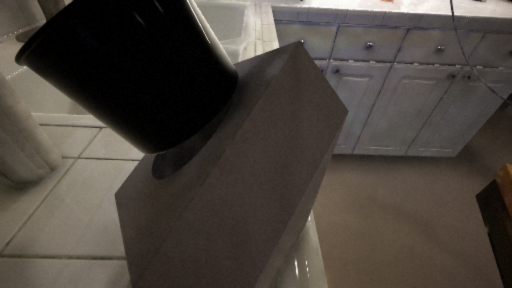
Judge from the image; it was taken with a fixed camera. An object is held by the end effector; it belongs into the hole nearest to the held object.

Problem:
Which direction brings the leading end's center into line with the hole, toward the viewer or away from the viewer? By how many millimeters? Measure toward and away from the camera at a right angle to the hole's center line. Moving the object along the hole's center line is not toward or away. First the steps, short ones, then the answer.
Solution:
Leading end at [190, 110], hole at [191, 125]
Gap along the axis ≈ 6.7 mm
Pushed straight in, it lands at [199, 117]
Its miss has a component of 0.7 px toward the viewer
Scale that way ≈ 0.48 px/mm
Offset = 0.7 / 0.48 = 1.5 mm
So: away, 1.5 mm

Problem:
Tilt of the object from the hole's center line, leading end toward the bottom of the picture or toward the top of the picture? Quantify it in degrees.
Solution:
down, 9°

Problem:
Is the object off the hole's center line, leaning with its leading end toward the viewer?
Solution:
no
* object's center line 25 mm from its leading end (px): [158, 75]
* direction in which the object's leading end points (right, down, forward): [0.50, 0.65, 0.57]
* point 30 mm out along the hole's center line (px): [147, 91]
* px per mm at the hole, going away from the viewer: 0.5
